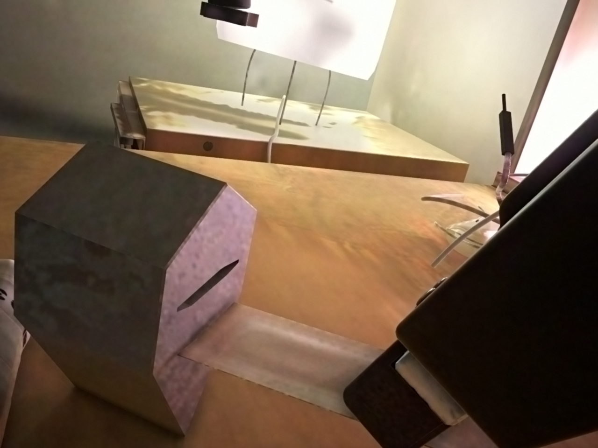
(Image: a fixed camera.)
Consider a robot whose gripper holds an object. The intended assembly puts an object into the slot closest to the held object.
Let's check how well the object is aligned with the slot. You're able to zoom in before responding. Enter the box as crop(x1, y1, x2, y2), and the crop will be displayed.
crop(70, 138, 380, 448)
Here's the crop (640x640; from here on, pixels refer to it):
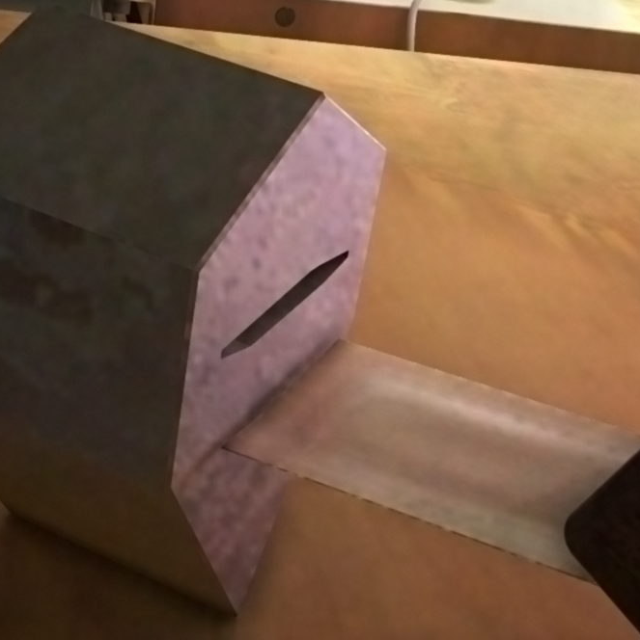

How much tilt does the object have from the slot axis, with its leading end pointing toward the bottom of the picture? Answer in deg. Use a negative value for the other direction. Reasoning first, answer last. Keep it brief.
Leading end at [285, 389]
30 mm back along its center line: [460, 449]
If it were straight, that would be at [459, 460]
The difference has a component of 10.9 px toward the top of the picture
At about 6.84 px/mm, that's 10.9 / 6.84 = 1.6 mm
Its back end leans asin(1.6 / 30) = 3° that way, so its leading end points toward the bottom of the picture
Answer: 3

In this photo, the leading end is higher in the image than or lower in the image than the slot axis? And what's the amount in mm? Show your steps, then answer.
Leading end at [285, 389], slot at [291, 299]
Gap along the axis ≈ 1.2 mm
Pushed straight in, it lands at [278, 387]
Its miss has a component of 86.5 px toward the bottom of the picture
Scale that way ≈ 6.58 px/mm
Offset = 86.5 / 6.58 = 13.1 mm
Answer: Lower, 13.1 mm

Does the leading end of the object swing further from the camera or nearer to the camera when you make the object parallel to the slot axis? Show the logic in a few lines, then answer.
If it were straight, the object would be seen about 71° from end-on
It's seen about 67° from end-on
Its back end leans 71 - 67 = 4° nearer to the camera, so its leading end points further from the camera
Answer: Nearer

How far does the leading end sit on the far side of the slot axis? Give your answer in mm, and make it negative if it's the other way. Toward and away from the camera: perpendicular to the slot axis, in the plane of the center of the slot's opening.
9.8

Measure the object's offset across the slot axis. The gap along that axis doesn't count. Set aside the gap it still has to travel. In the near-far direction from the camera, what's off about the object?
It's too far from the camera.
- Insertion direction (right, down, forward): [-0.92, -0.31, 0.24]
